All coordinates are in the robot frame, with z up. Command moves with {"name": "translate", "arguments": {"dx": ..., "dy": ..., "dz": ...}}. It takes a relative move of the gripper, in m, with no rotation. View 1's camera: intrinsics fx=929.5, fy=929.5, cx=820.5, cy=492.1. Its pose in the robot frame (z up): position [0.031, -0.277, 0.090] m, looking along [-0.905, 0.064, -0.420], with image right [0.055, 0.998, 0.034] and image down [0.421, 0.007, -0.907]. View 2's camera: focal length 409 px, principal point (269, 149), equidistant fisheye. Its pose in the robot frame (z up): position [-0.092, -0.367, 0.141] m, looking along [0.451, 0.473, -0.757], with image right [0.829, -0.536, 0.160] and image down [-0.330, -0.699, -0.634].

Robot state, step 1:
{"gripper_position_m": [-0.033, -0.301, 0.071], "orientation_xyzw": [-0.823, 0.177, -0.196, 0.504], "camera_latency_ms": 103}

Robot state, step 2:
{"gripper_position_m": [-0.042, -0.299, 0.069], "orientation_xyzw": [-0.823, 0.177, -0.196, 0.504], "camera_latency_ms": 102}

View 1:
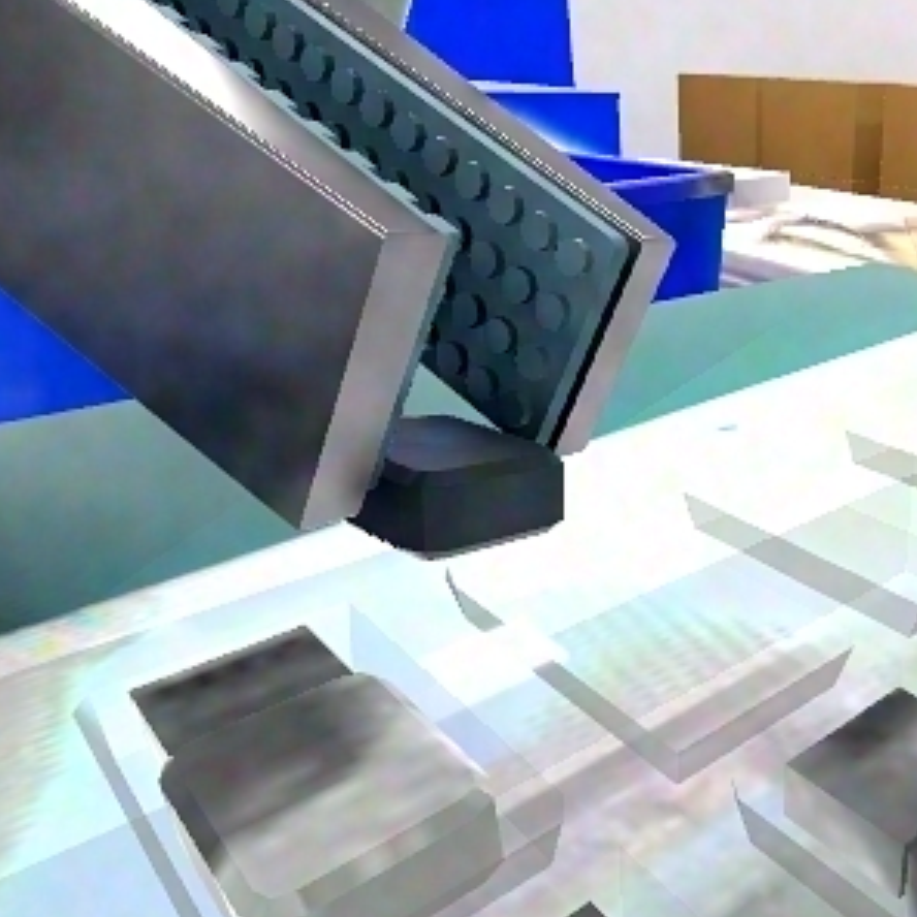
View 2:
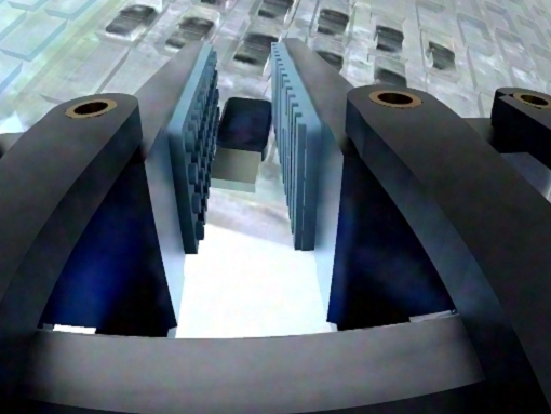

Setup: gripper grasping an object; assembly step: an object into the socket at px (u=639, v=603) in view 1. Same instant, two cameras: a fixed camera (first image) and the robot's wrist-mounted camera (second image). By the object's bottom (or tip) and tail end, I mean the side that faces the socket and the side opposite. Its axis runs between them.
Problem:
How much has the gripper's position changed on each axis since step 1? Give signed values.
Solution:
[-0.009, 0.002, -0.002]

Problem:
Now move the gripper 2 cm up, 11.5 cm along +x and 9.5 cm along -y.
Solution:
{"name": "translate", "arguments": {"dx": 0.115, "dy": -0.095, "dz": 0.020}}

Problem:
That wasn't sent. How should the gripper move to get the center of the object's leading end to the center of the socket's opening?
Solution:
{"name": "translate", "arguments": {"dx": 0.008, "dy": 0.021, "dz": -0.005}}
